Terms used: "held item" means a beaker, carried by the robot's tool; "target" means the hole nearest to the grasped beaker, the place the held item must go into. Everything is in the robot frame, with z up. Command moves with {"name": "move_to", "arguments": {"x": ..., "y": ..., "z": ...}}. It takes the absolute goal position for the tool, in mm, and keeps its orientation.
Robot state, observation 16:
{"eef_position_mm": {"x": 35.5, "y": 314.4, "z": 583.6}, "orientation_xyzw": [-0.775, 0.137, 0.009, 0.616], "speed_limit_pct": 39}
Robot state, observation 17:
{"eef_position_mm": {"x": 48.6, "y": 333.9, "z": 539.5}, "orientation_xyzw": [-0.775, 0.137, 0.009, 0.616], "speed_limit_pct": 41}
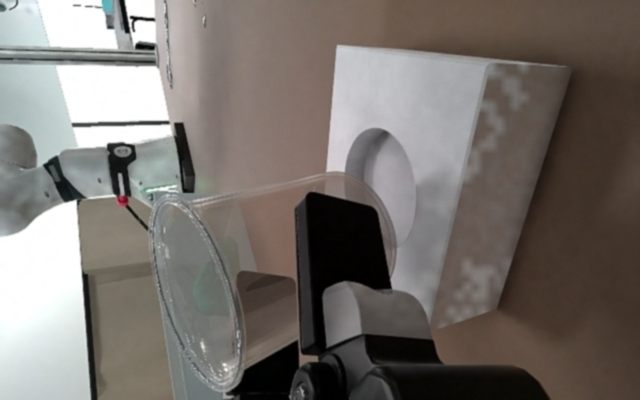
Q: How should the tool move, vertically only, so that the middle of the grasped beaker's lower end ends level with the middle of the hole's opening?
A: {"name": "move_to", "arguments": {"x": 48.6, "y": 333.9, "z": 518.3}}

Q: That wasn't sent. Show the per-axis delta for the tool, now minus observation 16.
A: {"x": 13.1, "y": 19.5, "z": -44.1}

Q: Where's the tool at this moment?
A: {"x": 48.6, "y": 333.9, "z": 539.5}
